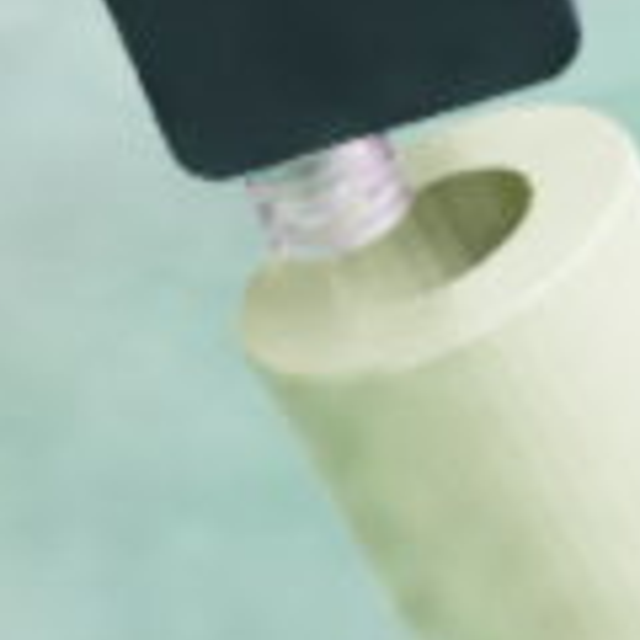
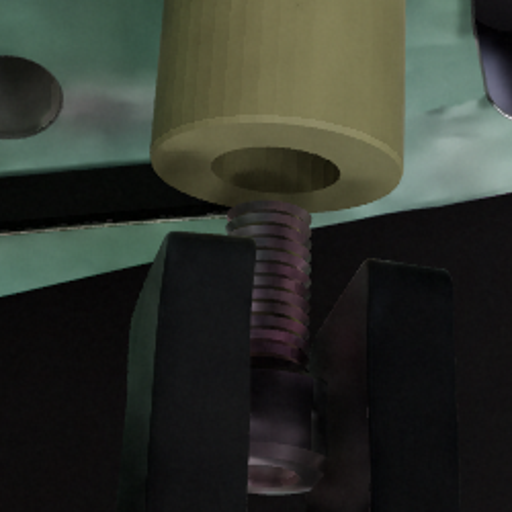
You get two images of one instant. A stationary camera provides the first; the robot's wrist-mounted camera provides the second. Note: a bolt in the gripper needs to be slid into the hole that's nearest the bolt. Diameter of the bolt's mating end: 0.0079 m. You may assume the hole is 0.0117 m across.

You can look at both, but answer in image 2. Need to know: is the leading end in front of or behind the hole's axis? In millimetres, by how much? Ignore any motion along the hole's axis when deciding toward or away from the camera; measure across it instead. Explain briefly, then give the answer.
Image 2: leading end at [269, 218], hole at [275, 170]
Image 1: leading end at [342, 217], hole at [431, 236]
Let g be the gap along the axis, d the offset away from image 2's camera, and s the offset to the right in image 2
s ≈ -0.3 mm
In image 2 it looks 4.4 mm out along the axis: 0.93 g + 0.36 d = 4.4
In image 1 it looks -3.6 mm across the axis (right is positive): -1.0 d - 0.01 s = -3.6
Solving: g = 3.3 mm, d = 3.6 mm
Final answer: Behind, 3.6 mm

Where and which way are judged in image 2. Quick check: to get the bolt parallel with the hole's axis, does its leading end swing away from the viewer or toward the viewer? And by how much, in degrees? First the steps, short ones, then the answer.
Leading end at [269, 218]
20 mm back along its center line: [261, 434]
If it were straight, that would be at [257, 439]
The difference has a component of 4.4 px toward the viewer
At about 2.45 px/mm, that's 4.4 / 2.45 = 1.8 mm
Its rear end leans asin(1.8 / 20) = 5° that way, so its leading end points away from the viewer
Final answer: Toward, 5°
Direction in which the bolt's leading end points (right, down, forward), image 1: [0.31, 0.86, 0.41]
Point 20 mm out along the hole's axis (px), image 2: [263, 391]
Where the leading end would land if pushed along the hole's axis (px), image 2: [270, 184]
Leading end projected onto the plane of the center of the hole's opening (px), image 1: [369, 266]

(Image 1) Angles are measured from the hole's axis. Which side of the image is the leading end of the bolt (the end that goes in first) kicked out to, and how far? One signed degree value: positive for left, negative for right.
5°

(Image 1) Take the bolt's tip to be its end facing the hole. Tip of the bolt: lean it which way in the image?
Right

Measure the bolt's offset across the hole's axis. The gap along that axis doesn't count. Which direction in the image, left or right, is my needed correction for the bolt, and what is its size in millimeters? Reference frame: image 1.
Right, 3.6 mm

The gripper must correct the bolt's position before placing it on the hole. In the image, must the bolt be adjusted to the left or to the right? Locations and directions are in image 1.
To the right
